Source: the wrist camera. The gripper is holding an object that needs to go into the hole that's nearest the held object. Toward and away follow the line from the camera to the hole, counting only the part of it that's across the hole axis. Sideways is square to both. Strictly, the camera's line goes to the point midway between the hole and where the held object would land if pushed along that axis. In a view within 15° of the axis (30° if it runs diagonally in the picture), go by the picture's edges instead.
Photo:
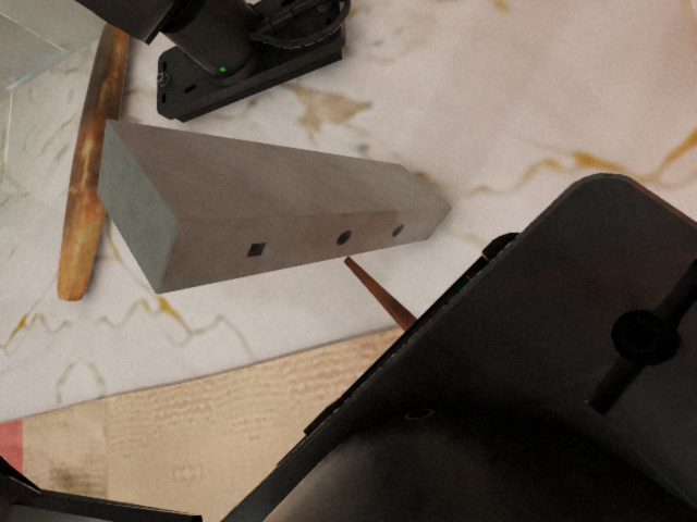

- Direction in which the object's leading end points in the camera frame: [-0.68, -0.70, 0.22]

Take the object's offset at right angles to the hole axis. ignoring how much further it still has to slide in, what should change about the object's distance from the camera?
make it farther
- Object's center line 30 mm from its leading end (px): (396, 310)
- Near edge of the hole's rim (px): (341, 234)
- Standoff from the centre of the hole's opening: 10 mm

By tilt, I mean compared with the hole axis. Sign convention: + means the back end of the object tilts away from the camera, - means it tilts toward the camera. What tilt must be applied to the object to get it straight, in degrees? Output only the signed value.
-10

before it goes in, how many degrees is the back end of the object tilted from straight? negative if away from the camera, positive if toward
-10°

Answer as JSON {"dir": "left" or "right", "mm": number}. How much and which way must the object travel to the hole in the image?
{"dir": "right", "mm": 6}

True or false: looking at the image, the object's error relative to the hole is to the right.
False
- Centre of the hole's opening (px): (344, 237)
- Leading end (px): (345, 258)
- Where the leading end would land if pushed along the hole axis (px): (331, 243)
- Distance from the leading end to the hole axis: 7 mm
